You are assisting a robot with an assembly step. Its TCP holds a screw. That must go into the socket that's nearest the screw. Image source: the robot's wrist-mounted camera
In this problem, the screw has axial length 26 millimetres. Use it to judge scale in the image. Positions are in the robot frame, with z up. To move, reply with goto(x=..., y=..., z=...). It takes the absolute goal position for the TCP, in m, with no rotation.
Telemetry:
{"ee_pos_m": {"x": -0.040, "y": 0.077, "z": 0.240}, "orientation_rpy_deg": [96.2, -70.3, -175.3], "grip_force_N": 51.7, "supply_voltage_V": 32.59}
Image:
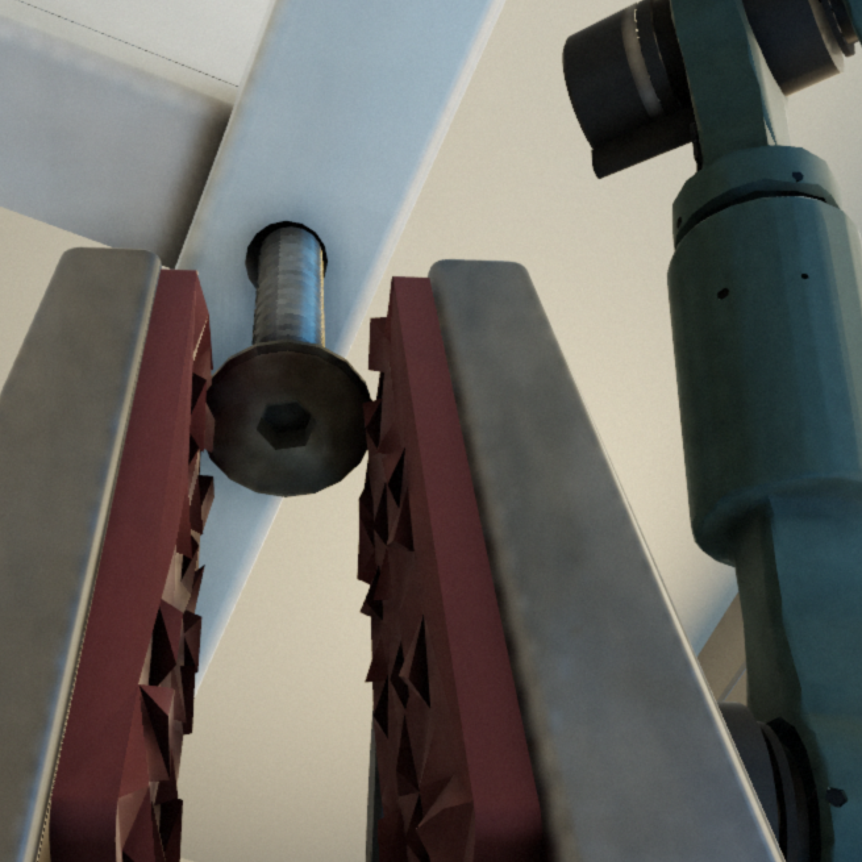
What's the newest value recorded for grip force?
51.7 N

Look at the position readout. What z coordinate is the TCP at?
0.240 m

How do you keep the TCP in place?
goto(x=-0.040, y=0.077, z=0.240)
